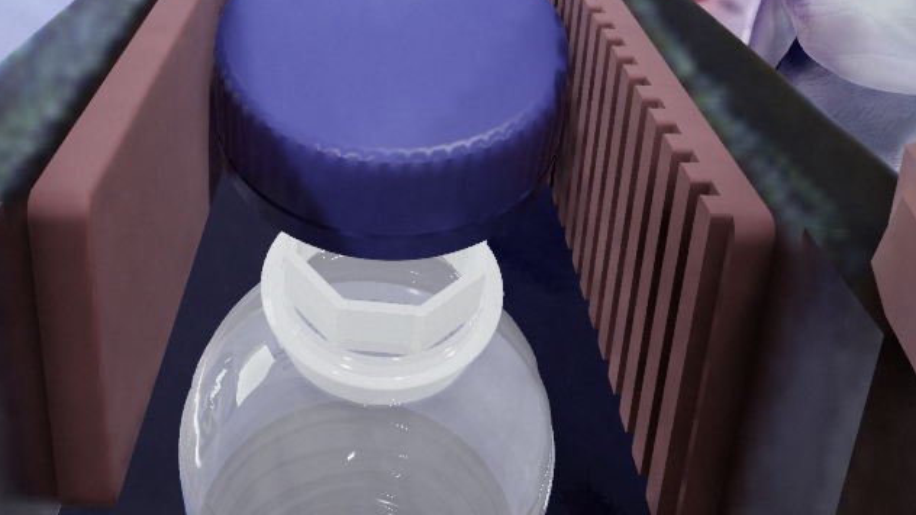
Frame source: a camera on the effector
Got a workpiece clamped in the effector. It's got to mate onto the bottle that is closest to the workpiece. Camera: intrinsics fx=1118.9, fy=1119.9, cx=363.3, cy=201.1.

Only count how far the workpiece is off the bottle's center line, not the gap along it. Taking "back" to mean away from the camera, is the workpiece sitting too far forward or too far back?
too far forward
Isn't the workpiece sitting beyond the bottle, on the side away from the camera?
No
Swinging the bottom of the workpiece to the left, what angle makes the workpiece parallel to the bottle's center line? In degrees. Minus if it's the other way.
1
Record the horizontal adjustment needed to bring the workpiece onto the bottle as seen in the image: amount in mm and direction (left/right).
1.0 mm right
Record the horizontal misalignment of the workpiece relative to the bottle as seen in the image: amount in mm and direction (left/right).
1.0 mm left
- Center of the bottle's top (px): (387, 231)
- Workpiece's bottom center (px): (387, 128)
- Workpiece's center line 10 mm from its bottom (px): (391, 46)
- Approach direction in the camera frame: [-0.05, 0.66, 0.75]
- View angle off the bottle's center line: 40 degrees
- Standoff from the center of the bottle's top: 31.2 mm
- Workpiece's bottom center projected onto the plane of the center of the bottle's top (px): (370, 321)
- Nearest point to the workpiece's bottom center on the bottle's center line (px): (406, 35)
